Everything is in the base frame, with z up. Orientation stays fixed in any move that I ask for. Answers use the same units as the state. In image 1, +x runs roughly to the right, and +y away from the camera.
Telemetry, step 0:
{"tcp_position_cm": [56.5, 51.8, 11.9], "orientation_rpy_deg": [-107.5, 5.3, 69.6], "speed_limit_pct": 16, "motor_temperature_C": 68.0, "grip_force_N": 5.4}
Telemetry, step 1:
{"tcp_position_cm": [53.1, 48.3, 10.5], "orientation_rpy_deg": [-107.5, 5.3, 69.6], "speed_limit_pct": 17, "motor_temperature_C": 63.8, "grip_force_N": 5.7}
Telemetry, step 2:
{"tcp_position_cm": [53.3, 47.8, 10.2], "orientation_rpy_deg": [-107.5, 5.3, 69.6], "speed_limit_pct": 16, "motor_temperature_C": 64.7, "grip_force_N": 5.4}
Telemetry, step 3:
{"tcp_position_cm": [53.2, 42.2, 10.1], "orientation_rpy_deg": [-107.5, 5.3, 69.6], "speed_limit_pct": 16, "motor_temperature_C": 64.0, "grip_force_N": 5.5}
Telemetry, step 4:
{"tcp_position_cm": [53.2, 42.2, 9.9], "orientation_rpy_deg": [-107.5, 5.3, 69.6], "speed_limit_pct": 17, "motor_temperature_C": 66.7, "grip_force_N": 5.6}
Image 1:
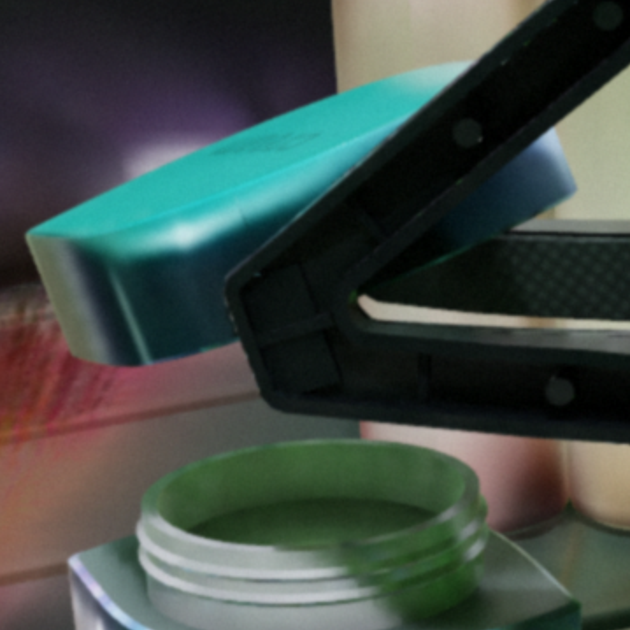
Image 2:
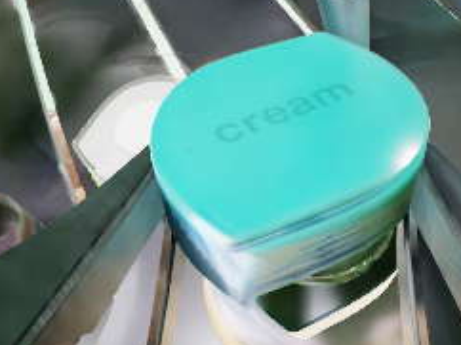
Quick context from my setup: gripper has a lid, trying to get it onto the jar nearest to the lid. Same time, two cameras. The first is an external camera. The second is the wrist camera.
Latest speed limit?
17%
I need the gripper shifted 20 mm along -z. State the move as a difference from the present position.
[0.0, 0.0, -2.0]
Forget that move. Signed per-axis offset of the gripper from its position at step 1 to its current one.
[0.1, -6.1, -0.6]
